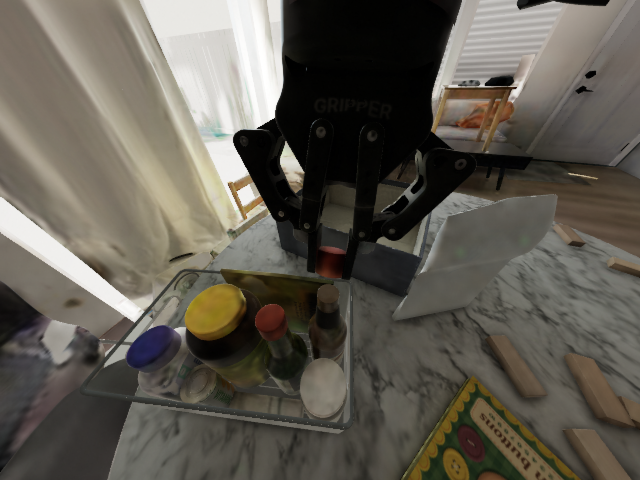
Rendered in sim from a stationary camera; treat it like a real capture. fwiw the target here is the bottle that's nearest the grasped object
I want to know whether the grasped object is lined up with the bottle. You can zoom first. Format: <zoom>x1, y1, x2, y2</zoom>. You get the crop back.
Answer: <zoom>290, 240, 390, 340</zoom>
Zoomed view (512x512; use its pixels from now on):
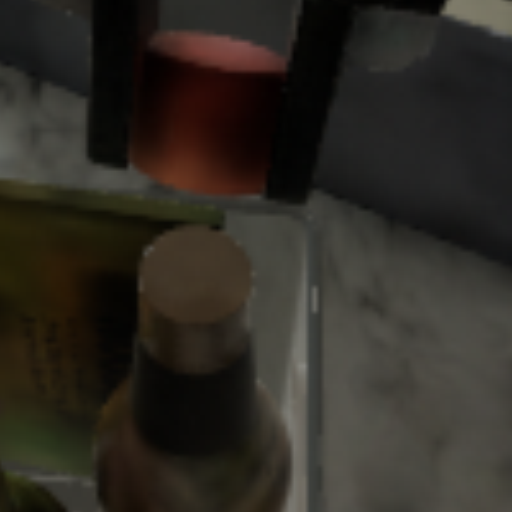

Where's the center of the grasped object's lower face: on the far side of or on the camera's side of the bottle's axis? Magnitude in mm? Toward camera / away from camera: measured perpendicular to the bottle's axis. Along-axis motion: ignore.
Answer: camera's side, 0.1 mm

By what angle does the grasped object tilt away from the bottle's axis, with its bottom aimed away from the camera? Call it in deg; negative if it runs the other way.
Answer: -31

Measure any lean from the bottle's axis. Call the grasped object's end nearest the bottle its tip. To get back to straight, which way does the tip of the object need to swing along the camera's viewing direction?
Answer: Away from the camera

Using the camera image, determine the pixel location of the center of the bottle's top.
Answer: (195, 272)

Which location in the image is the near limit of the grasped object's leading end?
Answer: (209, 195)

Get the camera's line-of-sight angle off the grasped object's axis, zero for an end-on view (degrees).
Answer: 70°

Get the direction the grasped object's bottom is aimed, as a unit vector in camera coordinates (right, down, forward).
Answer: [-0.16, 0.97, 0.19]

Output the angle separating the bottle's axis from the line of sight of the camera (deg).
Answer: 32°
